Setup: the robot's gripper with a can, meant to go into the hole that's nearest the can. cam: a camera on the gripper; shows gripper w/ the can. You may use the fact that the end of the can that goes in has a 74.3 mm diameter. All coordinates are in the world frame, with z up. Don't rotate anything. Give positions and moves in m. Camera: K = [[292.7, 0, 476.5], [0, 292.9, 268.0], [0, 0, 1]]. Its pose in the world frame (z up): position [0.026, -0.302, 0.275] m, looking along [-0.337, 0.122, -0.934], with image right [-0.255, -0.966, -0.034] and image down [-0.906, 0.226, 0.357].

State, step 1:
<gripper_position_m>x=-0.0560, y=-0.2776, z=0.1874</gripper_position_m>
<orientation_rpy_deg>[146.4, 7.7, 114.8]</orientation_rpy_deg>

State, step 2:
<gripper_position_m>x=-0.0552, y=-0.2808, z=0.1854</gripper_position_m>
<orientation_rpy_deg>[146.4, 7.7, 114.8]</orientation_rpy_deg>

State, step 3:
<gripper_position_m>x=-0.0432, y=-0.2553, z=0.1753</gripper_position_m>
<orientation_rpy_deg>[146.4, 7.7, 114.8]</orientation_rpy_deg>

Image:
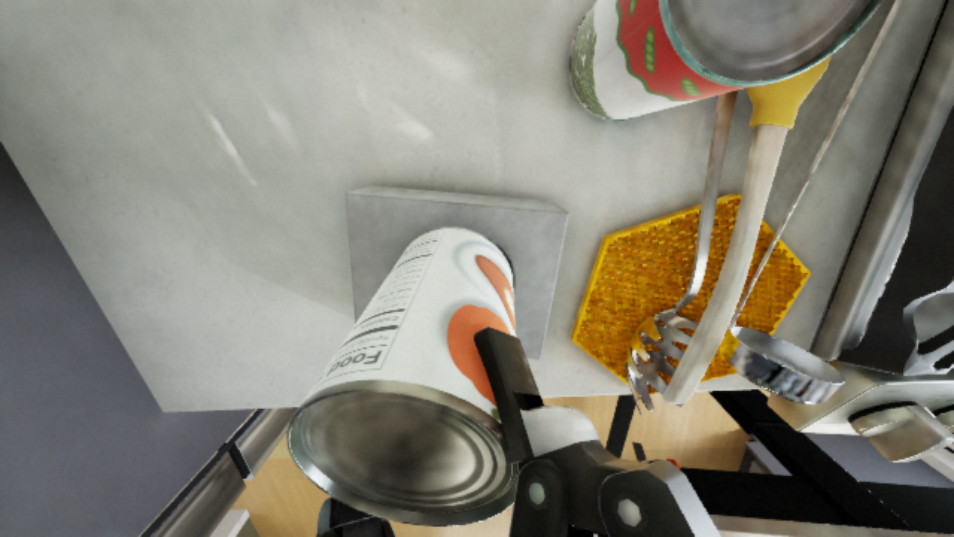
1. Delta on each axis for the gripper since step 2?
x=0.0120, y=0.0255, z=-0.0101

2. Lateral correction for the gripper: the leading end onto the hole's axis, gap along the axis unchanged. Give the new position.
x=-0.0533, y=-0.2543, z=0.1753

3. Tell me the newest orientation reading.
[146.4, 7.7, 114.8]
